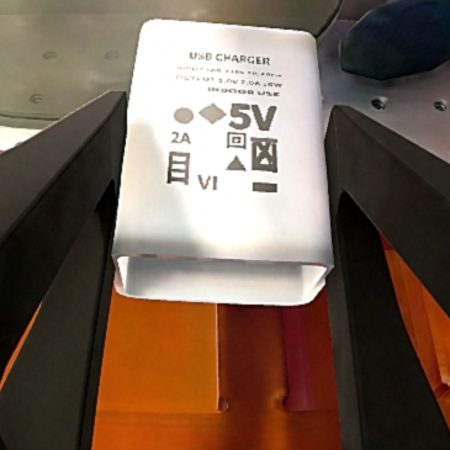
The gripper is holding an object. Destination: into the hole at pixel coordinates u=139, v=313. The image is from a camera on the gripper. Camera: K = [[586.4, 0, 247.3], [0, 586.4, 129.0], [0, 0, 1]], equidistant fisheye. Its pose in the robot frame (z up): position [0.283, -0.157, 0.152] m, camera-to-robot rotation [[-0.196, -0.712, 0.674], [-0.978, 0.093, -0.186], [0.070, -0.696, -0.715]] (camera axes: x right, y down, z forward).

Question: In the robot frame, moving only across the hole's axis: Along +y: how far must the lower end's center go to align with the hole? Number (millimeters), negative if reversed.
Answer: 18
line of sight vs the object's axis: 27 deg
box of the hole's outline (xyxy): [45, 226, 227, 414]
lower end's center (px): x=217, y=188
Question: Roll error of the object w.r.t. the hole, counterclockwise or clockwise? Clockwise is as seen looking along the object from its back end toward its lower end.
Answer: clockwise
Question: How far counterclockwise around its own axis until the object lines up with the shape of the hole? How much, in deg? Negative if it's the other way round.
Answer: 2
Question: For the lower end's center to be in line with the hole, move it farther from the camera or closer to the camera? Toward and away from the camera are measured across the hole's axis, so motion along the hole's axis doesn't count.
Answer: closer
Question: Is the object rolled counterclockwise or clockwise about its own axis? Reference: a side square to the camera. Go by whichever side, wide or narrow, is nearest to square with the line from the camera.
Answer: counterclockwise
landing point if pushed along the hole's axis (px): x=213, y=272
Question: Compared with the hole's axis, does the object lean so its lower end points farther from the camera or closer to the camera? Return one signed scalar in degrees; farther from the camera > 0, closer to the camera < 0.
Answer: 12
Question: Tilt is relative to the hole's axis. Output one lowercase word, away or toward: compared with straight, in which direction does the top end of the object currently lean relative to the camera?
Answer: toward
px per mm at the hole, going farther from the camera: 3.9
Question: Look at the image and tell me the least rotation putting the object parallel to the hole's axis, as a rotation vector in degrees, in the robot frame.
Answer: [-1, 12, 0]
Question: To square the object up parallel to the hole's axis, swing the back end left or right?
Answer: left
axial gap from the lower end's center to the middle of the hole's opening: 32 mm
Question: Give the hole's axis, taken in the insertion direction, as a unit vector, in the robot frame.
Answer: [0.00, 0.00, -1.00]
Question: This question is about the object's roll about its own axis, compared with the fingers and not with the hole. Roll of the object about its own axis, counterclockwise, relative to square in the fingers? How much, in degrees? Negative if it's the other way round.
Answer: 0
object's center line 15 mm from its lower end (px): x=223, y=149
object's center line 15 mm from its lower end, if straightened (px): x=219, y=135
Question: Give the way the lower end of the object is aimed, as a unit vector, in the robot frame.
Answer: [0.21, 0.01, -0.98]
